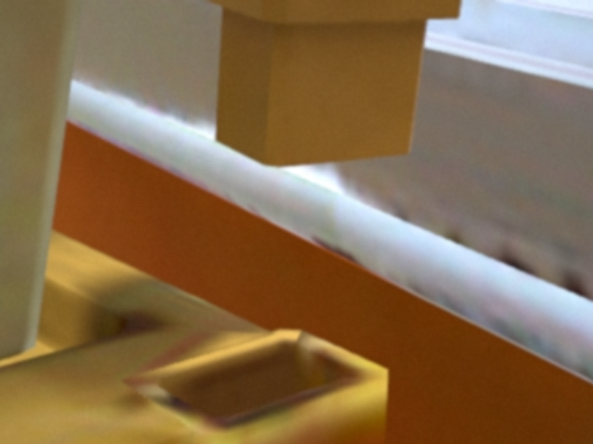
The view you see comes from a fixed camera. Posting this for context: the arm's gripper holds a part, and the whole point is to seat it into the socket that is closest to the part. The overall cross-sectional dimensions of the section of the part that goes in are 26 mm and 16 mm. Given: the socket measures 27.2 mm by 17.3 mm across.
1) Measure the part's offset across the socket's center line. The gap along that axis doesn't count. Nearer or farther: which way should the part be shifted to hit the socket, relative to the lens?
Nearer

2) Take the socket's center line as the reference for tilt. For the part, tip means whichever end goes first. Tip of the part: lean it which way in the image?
Right

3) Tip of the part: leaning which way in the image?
Left

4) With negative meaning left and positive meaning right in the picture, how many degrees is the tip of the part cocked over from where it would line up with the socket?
-4.2°

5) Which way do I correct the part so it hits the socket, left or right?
left

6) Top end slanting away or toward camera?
toward

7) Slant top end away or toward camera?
away

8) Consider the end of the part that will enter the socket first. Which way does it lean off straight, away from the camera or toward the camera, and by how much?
Away from the camera, 1.7°
